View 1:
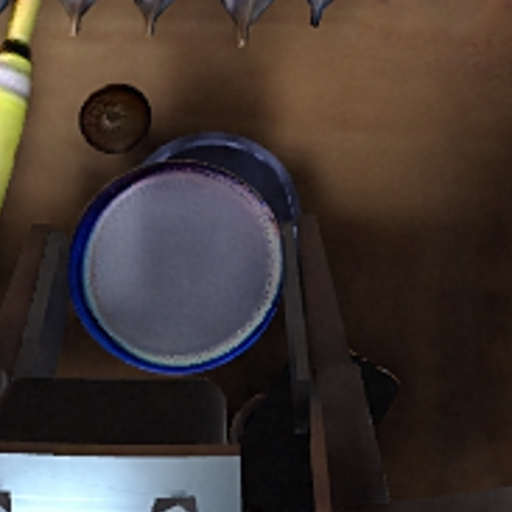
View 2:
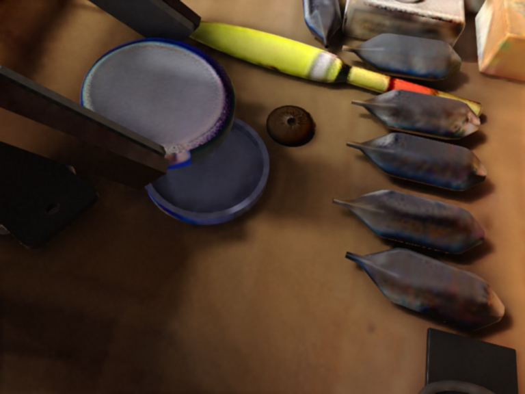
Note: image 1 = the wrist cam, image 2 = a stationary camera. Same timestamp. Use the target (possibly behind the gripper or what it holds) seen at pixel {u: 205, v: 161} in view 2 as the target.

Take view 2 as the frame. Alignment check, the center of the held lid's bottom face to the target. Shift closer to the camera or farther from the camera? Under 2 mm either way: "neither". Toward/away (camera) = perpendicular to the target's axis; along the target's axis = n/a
Closer
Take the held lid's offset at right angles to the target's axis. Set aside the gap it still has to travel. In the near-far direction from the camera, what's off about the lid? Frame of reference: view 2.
It's too far from the camera.
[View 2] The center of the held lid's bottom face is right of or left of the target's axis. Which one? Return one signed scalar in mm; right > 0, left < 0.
-12
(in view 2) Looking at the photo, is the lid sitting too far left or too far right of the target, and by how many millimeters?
Too far left, 12 mm
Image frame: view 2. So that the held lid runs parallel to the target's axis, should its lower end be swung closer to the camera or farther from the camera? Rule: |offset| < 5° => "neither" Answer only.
neither
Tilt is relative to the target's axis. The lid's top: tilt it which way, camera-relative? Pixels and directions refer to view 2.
Away from the camera.
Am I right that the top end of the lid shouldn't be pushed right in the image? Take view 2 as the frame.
Yes
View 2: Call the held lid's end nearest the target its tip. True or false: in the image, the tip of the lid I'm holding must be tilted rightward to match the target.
True
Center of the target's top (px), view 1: [209, 219]
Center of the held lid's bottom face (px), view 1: [176, 267]
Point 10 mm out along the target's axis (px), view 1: [205, 211]
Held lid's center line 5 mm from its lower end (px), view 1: [174, 262]
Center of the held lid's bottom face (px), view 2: [161, 105]
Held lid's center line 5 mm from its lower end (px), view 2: [160, 95]
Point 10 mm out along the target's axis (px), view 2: [205, 144]
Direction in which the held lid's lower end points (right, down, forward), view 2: [-0.16, 0.44, 0.88]
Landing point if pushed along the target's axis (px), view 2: [168, 142]
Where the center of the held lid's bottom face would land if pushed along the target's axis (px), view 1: [187, 278]
